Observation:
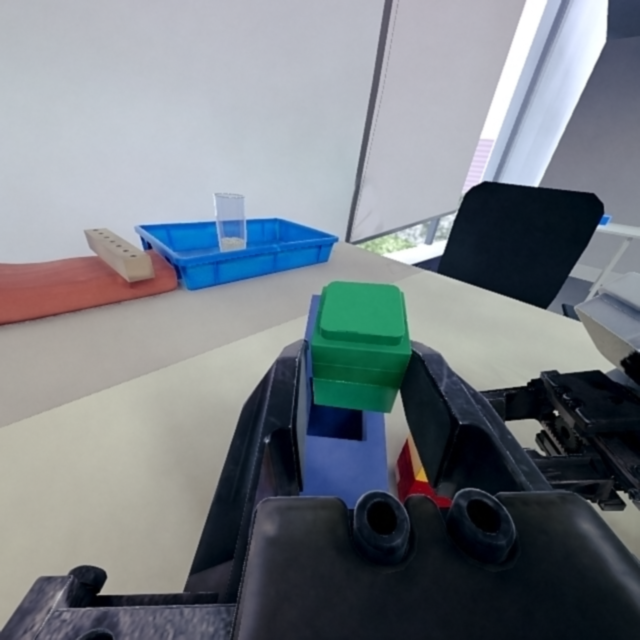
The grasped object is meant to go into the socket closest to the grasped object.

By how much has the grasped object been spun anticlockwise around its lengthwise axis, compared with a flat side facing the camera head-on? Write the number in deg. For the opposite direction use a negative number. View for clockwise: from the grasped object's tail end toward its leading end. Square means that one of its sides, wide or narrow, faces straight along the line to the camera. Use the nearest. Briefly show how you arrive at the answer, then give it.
Across its leading end, its midline runs from (319, 373) to (389, 380)
Square to the camera, that would run from (319, 371) to (389, 382)
So it's rolled about 2° anticlockwise
=> 2
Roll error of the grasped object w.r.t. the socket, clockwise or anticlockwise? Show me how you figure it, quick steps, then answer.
Across its leading end, its midline runs from (319, 373) to (389, 380)
Matched to the socket, that would run from (319, 374) to (389, 379)
So it's rolled about 2° clockwise
=> Clockwise
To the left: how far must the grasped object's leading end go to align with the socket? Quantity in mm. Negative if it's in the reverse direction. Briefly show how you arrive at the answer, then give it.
Leading end at (354, 376), socket at (335, 406)
Gap along the axis ≈ 30.6 mm
Pushed straight in, it lands at (350, 405)
Its miss has a component of 14.8 px to the right
Scale that way ≈ 1.86 px/mm
Offset = 14.8 / 1.86 = 8.0 mm
=> 8.0
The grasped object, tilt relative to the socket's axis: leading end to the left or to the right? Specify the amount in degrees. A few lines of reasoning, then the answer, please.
Leading end at (354, 376)
30 mm back along its center line: (359, 331)
If it were straight, that would be at (359, 335)
The difference has a component of 0.0 px to the left
At about 2.7 px/mm, that's 0.0 / 2.7 = 0.0 mm
Its tail end leans asin(0.0 / 30) = 0° that way
=> 0 degrees
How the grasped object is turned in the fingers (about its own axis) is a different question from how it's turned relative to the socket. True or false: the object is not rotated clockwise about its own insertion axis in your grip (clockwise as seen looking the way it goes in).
False
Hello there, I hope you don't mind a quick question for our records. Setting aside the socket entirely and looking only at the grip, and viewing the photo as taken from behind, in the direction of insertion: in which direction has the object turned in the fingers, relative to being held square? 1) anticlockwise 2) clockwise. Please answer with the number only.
2
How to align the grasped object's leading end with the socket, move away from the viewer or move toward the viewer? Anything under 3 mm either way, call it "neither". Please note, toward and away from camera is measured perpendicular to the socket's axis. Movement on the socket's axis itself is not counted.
neither
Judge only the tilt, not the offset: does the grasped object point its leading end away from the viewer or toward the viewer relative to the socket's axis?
Toward
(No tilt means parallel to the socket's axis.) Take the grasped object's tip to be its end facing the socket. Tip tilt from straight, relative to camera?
4° toward the camera.
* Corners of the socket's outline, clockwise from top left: (309, 376), (366, 381), (367, 441), (300, 434)
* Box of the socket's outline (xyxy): [300, 376, 367, 441]
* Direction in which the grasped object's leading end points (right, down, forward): [0.02, 0.72, 0.69]
